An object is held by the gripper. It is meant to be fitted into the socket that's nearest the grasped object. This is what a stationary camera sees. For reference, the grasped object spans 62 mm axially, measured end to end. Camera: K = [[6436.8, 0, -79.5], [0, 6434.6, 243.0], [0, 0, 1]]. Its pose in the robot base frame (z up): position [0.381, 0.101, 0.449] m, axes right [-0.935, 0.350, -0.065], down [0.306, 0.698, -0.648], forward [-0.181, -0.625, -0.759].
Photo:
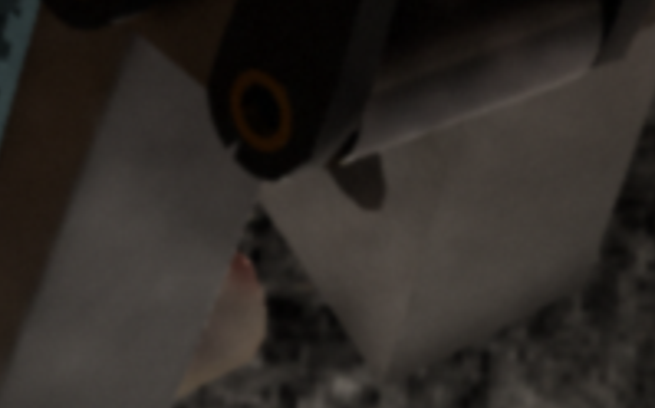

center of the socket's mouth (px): [341, 137]
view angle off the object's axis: 55.0°
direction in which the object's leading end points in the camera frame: [0.76, -0.37, 0.54]
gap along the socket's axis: 16.8 mm
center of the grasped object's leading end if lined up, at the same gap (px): [173, 220]
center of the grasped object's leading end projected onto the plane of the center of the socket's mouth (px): [392, 204]
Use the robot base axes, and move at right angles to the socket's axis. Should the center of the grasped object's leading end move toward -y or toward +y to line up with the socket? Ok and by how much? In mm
-y, 7.9 mm
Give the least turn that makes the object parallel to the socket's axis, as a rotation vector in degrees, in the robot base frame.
[-2, 13, -10]
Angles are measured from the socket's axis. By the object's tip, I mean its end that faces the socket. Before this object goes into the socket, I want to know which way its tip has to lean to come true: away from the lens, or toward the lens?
Toward the lens
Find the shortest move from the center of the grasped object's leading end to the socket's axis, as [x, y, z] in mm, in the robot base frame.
[1.4, -7.9, 1.0]
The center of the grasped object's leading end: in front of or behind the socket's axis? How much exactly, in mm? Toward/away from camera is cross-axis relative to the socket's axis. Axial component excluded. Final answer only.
in front, 3.9 mm
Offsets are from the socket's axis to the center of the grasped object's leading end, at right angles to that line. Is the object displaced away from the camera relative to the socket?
No
